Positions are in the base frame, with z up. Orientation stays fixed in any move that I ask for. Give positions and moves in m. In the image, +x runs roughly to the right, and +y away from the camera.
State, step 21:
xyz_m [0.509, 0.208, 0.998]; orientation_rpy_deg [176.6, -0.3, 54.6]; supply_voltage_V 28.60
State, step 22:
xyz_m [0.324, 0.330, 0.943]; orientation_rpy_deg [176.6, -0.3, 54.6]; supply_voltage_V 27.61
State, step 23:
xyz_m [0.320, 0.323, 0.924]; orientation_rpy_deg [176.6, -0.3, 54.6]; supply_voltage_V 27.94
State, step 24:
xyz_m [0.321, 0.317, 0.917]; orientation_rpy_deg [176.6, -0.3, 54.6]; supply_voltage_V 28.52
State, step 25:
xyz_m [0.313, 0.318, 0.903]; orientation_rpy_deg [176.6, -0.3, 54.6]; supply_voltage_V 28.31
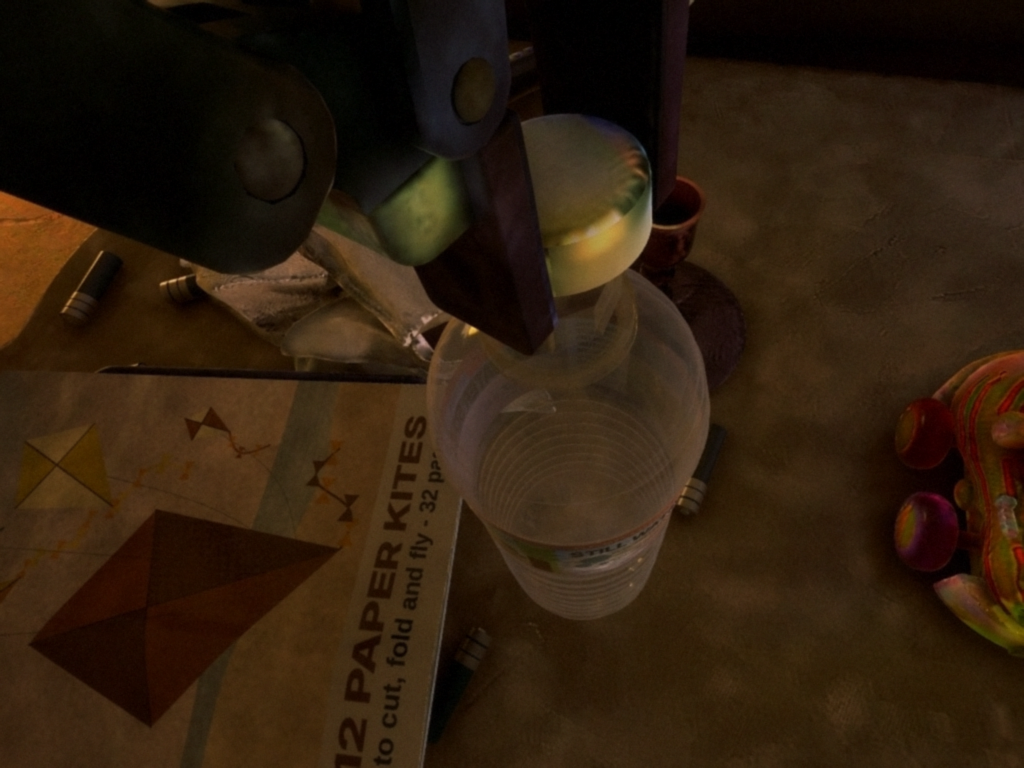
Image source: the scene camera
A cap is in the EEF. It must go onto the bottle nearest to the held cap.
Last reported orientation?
[176.6, -0.3, 54.6]
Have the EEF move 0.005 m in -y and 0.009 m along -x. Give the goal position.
[0.304, 0.313, 0.903]
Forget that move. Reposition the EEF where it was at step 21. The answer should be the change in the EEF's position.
[0.196, -0.110, 0.095]
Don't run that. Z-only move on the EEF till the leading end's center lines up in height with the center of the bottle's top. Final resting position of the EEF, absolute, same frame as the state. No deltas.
[0.313, 0.318, 0.895]
